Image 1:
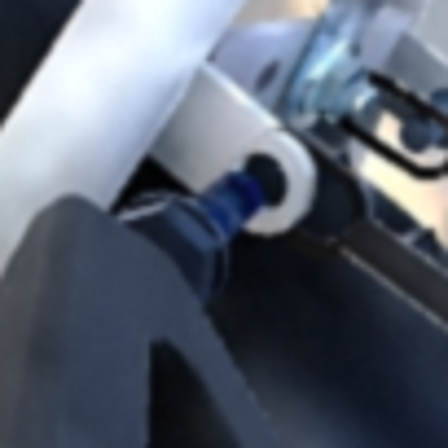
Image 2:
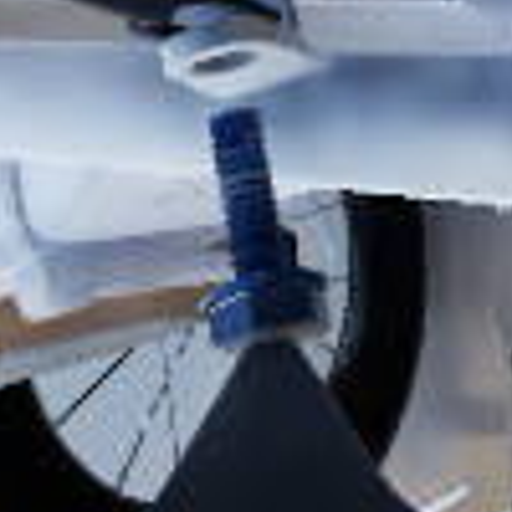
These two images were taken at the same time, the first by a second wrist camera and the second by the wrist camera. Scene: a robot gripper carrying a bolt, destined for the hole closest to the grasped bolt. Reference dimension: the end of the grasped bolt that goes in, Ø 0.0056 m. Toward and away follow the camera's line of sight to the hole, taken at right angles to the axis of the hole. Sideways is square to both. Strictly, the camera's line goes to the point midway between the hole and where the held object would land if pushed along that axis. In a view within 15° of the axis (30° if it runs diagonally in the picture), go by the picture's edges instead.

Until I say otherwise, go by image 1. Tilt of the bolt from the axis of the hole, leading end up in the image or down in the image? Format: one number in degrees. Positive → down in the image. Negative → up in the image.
-8

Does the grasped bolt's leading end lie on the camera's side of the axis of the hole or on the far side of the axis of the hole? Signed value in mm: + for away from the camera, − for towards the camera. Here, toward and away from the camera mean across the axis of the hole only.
-0.3
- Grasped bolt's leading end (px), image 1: (237, 196)
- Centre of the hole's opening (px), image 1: (259, 183)
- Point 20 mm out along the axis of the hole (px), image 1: (170, 220)
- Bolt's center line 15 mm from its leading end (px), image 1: (181, 242)
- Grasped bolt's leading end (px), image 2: (233, 120)
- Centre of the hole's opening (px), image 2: (224, 62)
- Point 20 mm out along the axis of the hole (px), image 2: (263, 257)
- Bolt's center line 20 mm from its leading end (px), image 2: (270, 320)
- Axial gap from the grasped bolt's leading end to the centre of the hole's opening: 6.3 mm
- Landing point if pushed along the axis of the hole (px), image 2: (221, 61)
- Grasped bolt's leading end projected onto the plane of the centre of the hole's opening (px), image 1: (262, 185)

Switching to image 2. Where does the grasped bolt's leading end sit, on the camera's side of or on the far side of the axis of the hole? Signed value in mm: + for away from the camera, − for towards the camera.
-0.4
